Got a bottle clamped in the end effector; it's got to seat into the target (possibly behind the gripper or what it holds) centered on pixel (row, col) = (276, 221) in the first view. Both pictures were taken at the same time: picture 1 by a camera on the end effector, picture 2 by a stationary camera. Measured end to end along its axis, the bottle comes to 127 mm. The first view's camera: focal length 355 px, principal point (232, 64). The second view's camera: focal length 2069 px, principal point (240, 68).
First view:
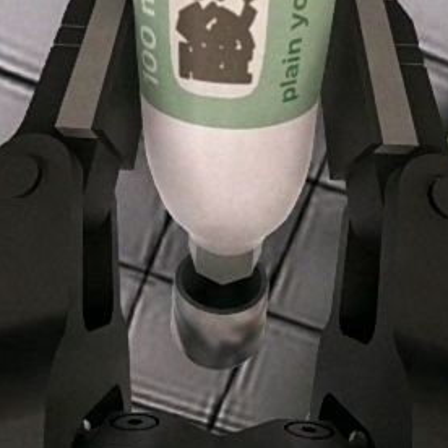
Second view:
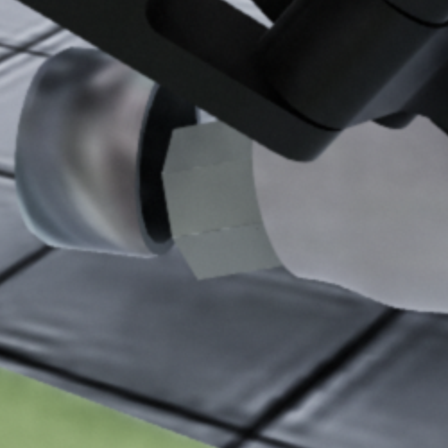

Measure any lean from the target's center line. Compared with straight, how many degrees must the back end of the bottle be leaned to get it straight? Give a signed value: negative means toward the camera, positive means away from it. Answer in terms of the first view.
+17°
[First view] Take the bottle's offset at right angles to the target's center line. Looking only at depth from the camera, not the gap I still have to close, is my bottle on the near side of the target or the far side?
It's on the far side.
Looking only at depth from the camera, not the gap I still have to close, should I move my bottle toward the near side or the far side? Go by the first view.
Toward the near side.
